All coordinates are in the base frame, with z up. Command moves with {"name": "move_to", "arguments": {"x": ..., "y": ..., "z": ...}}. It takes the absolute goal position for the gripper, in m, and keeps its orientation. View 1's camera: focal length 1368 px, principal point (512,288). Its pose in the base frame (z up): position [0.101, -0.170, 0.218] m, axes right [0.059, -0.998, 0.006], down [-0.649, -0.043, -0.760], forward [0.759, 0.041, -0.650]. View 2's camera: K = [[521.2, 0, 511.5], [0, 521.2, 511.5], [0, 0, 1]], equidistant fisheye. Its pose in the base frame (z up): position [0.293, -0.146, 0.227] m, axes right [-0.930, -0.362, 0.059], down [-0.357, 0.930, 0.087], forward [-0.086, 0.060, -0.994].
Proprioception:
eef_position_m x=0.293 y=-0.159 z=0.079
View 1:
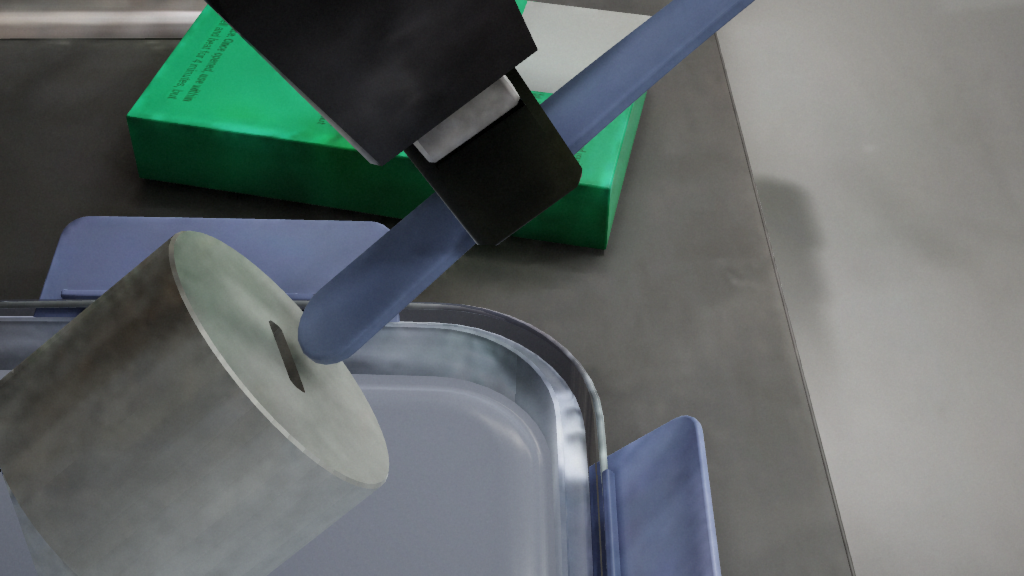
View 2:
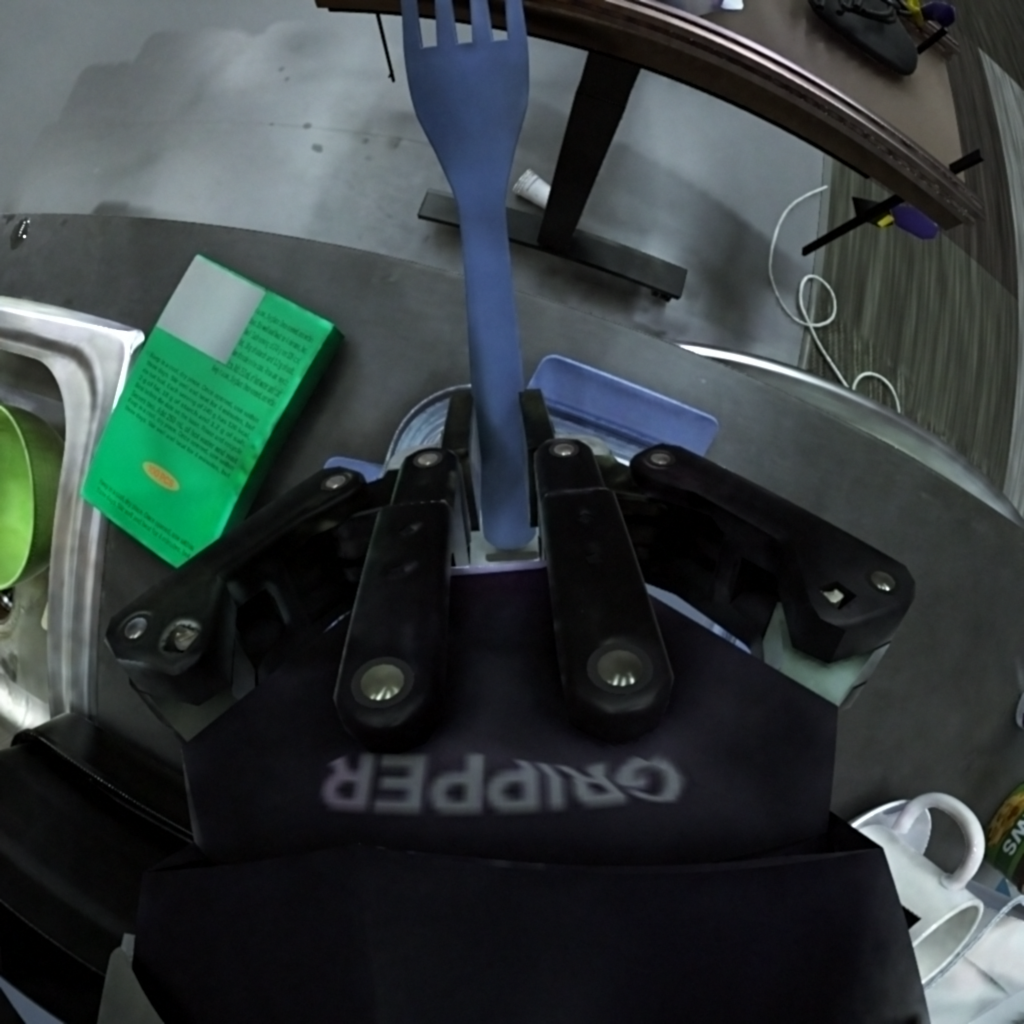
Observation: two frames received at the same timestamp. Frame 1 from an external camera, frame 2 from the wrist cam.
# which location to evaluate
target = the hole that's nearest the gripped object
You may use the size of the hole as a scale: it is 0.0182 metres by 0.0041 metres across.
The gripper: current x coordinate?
0.293
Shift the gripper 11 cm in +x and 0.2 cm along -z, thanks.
{"name": "move_to", "arguments": {"x": 0.403, "y": -0.159, "z": 0.077}}
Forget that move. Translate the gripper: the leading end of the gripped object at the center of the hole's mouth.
{"name": "move_to", "arguments": {"x": 0.292, "y": -0.156, "z": 0.079}}
